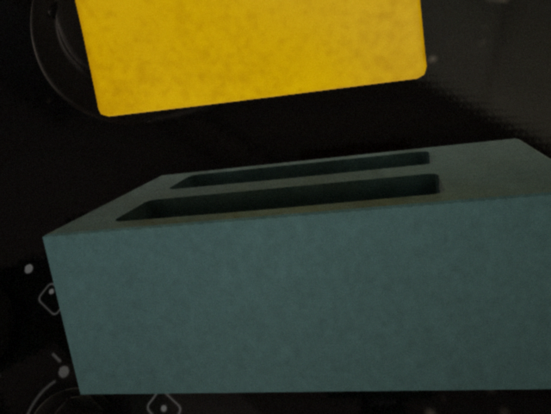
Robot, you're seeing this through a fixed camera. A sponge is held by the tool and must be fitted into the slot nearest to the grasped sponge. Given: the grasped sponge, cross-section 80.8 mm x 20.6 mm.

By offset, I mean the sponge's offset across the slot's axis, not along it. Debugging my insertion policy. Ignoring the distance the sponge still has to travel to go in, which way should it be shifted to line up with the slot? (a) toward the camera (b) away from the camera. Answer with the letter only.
b
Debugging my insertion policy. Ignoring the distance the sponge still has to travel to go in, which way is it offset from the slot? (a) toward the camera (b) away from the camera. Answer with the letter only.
a
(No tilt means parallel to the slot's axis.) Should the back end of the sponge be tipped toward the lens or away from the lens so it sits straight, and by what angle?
Away from the lens, 6°
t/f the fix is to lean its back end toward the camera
false
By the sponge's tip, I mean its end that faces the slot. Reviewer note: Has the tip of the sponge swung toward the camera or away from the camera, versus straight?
The tip has swung 6° away from the camera.
